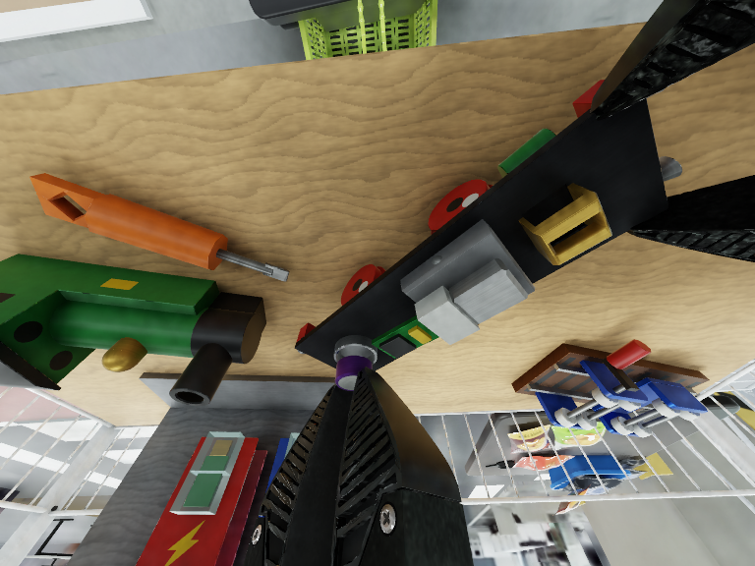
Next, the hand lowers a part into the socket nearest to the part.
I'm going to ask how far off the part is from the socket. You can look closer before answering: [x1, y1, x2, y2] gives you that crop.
[330, 310, 430, 410]
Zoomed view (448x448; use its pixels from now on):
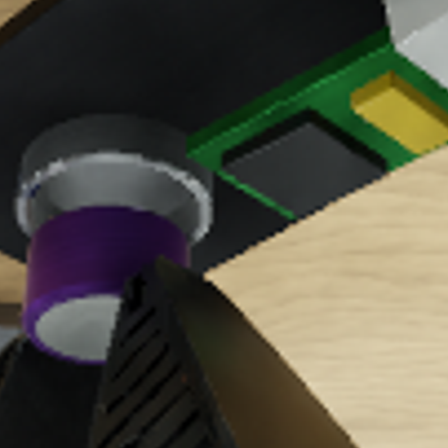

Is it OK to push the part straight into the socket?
No. Tilt the part's rear end 2.0° nearer to the camera, pivoting on its leading end. Then slide it straight in.

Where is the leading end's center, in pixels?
[109, 244]

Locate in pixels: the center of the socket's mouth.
[114, 214]

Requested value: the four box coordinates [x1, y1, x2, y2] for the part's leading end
[30, 201, 188, 284]

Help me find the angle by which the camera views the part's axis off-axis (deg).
60.1

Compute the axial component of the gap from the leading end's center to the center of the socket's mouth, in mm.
3.8

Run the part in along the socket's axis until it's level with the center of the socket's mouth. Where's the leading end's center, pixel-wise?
[112, 215]

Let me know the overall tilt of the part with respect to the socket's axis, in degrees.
2.6
